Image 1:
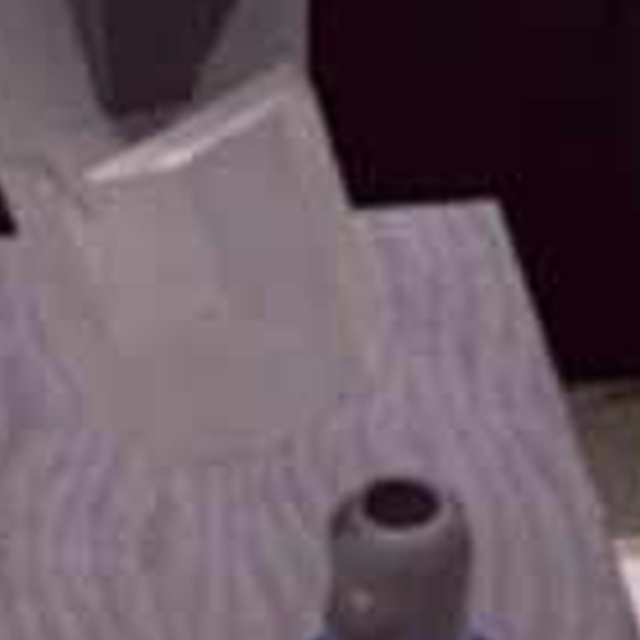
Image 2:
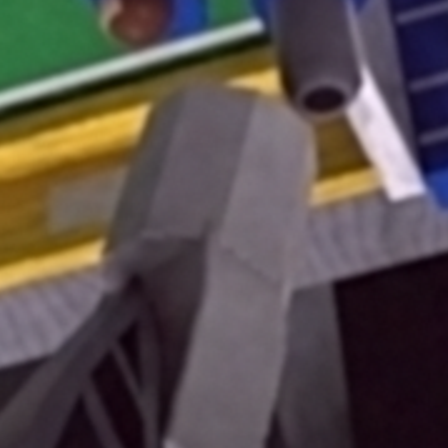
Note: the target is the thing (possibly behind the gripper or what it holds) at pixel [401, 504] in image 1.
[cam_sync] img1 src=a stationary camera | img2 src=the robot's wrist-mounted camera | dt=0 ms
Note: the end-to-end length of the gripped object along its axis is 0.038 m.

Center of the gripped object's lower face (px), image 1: [244, 382]
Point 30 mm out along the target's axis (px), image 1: [407, 34]
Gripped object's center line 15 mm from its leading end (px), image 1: [161, 150]
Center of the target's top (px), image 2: [324, 100]
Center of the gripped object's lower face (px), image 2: [233, 138]
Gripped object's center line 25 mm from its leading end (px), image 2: [171, 363]
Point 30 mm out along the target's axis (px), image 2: [364, 375]
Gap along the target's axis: 5.6 mm
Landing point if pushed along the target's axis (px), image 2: [228, 92]
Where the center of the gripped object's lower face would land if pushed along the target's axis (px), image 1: [246, 459]
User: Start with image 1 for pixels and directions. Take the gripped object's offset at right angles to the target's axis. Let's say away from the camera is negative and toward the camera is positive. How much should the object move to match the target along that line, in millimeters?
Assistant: +4.2 mm
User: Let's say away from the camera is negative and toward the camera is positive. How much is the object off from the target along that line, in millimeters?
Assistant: -4.2 mm
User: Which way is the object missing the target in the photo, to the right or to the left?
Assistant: It's missing it to the left.
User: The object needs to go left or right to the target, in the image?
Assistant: Right
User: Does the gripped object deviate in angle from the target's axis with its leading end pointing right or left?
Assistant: Right
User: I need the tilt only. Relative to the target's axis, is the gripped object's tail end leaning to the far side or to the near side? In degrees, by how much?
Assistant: Far side, 6°
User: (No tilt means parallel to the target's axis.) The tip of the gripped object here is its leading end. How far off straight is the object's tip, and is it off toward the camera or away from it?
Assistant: 6°, toward the camera
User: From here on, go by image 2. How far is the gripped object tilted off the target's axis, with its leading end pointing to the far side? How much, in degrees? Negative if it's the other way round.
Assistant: 4
